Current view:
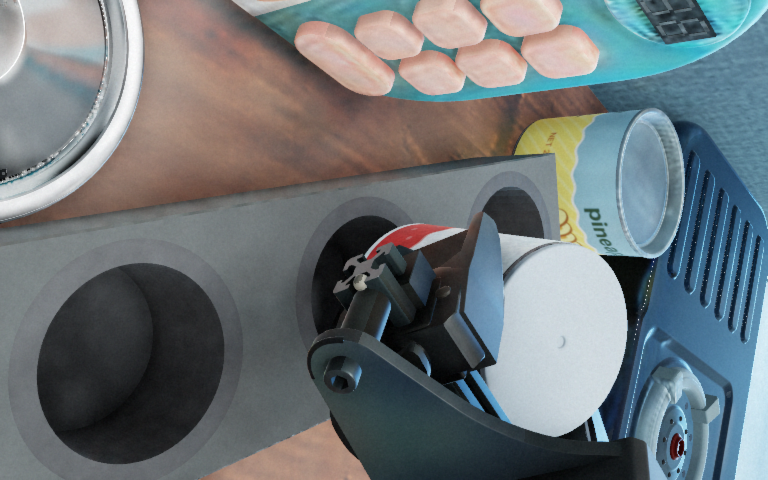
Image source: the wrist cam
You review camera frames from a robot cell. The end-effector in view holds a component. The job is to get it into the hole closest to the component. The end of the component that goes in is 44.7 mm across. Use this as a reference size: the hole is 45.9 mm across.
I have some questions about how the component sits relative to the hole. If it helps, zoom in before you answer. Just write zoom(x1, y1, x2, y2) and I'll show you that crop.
zoom(180, 20, 640, 480)
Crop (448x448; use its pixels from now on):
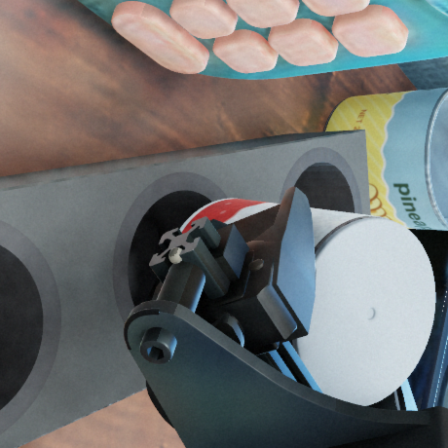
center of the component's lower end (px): (226, 270)
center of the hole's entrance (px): (184, 264)
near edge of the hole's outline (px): (128, 258)
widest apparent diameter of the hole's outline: 149 px
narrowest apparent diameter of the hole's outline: 104 px
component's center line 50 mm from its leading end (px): (341, 305)
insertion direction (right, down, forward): [-0.72, -0.03, 0.69]
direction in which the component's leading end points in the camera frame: [-0.53, -0.10, 0.85]
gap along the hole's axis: 13.5 mm
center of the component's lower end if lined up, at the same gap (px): (216, 268)
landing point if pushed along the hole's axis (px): (194, 267)

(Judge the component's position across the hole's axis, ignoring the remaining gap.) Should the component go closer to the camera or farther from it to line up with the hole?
Closer

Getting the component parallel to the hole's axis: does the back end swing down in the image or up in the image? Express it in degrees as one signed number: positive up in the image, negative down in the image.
+6

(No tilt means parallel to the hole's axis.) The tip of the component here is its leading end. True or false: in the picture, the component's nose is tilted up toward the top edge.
True

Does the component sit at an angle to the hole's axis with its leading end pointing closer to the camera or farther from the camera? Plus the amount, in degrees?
farther, 14°
